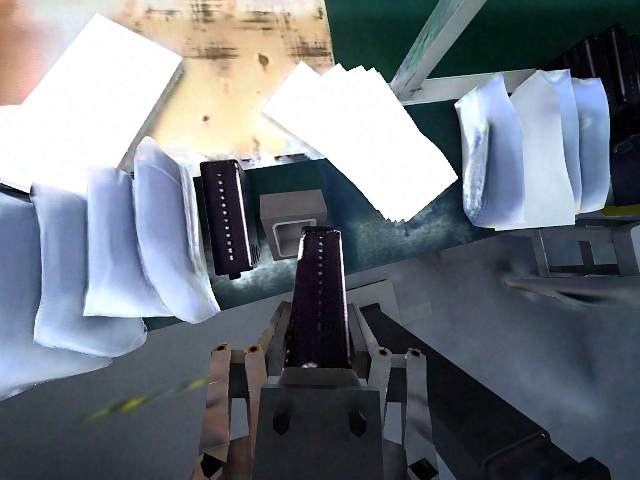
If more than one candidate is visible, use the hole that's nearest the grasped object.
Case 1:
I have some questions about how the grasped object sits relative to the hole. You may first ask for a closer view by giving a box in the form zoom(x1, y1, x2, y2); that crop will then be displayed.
zoom(180, 160, 420, 400)
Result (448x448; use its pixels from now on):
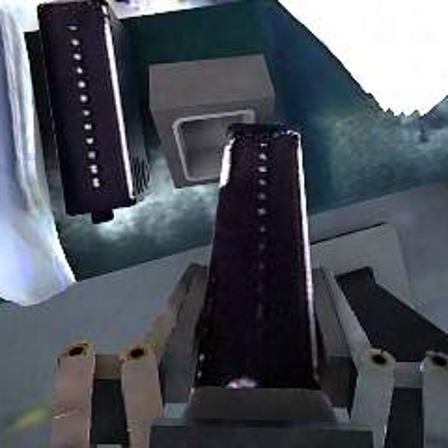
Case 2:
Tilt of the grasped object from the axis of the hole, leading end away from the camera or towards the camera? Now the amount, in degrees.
away, 11 degrees
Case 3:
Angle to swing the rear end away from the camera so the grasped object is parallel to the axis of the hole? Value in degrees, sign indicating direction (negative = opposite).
+11
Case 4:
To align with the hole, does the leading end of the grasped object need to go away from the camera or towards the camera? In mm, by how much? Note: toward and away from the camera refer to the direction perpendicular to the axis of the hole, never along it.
Can't tell exactly from this view: somewhere between 7.0 mm towards and 3.0 mm away. A closer look or another angle would help.
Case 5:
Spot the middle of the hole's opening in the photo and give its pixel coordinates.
(217, 149)
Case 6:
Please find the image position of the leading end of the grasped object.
(261, 159)
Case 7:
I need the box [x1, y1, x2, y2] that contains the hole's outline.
[175, 113, 251, 179]
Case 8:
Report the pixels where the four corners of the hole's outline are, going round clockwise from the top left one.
(175, 122), (251, 113), (248, 170), (189, 179)
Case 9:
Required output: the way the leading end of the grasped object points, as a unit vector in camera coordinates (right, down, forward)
[0.02, -0.71, 0.71]
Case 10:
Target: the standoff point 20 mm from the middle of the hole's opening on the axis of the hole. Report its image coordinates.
(220, 172)
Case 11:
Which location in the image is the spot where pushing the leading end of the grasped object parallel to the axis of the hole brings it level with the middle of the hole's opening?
(258, 145)
